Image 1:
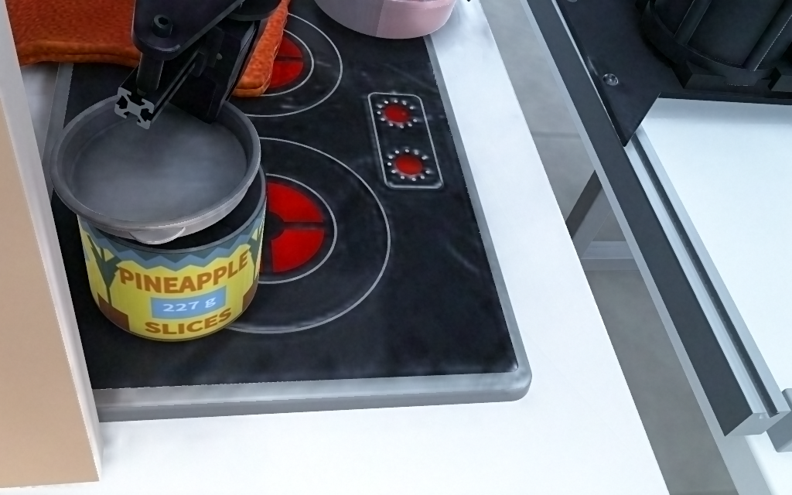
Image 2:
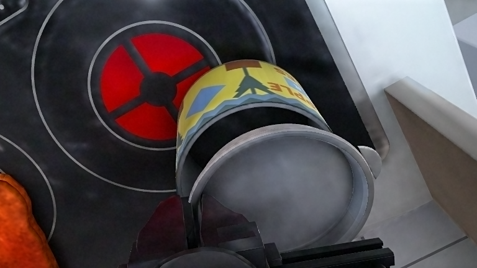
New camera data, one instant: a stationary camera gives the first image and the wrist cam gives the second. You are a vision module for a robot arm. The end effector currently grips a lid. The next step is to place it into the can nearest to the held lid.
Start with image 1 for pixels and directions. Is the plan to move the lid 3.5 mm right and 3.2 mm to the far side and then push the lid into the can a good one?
Not yet. Tilt the lid's back end 7 degrees right, pivoting on its leading end. Then make that move, and guide it straight in.
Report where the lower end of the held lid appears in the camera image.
(162, 173)
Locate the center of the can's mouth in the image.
(173, 181)
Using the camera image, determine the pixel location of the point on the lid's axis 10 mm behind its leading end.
(157, 150)
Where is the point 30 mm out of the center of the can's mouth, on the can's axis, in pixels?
(170, 113)
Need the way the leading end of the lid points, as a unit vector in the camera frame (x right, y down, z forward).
[-0.08, 0.64, 0.77]
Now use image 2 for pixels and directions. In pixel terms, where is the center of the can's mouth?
(261, 180)
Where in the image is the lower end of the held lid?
(276, 193)
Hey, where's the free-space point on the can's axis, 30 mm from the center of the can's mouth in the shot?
(275, 230)
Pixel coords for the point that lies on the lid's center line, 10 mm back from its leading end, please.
(283, 211)
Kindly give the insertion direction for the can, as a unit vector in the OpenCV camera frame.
[-0.10, -0.42, 0.90]
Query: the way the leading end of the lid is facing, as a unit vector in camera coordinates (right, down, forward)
[-0.14, -0.52, 0.84]
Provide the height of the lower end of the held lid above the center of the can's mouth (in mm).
7.2 mm
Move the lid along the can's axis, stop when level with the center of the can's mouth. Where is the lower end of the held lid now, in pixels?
(273, 182)
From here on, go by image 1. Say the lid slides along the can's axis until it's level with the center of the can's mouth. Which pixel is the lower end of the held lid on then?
(162, 188)
